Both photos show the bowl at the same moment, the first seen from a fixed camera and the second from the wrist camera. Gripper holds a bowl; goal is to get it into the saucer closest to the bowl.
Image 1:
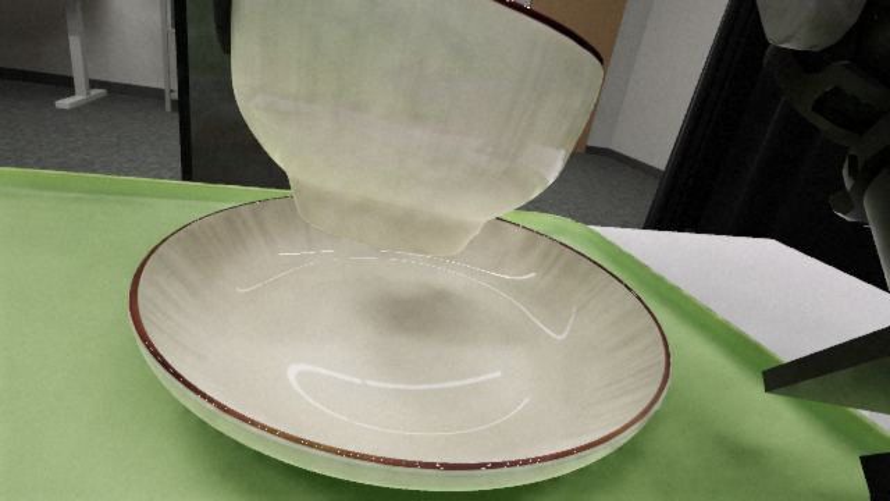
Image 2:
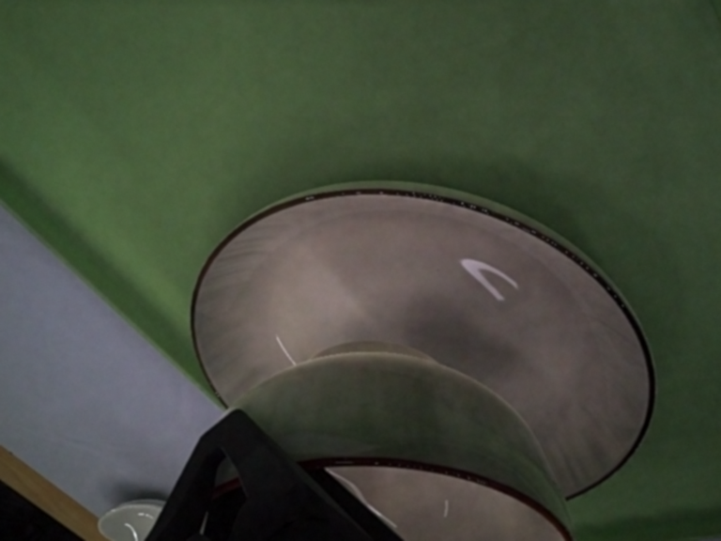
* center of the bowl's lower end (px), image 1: (382, 228)
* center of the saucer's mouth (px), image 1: (417, 271)
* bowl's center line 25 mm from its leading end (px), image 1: (398, 158)
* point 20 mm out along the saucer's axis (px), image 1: (426, 221)
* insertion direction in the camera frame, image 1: [-0.17, 0.91, 0.38]
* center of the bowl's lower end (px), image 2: (374, 393)
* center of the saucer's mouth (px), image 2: (405, 386)
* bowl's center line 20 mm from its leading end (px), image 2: (371, 440)
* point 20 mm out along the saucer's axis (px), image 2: (394, 427)
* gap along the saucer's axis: 16.0 mm
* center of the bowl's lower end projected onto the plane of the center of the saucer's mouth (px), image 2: (383, 361)
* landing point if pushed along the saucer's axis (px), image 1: (377, 269)
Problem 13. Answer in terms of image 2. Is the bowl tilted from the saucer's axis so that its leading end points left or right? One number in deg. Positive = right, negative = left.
-11
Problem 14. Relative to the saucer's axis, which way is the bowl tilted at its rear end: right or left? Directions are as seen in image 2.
right
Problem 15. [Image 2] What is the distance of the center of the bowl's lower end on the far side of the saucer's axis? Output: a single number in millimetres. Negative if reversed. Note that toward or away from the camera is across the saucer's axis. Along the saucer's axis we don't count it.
-10.7
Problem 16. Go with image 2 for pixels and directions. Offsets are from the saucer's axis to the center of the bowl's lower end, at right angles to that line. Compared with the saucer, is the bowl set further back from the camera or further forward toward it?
Further forward
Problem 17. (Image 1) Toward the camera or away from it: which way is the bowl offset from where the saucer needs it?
Toward
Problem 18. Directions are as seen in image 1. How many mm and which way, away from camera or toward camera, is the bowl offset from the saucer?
3.3 mm toward the camera.
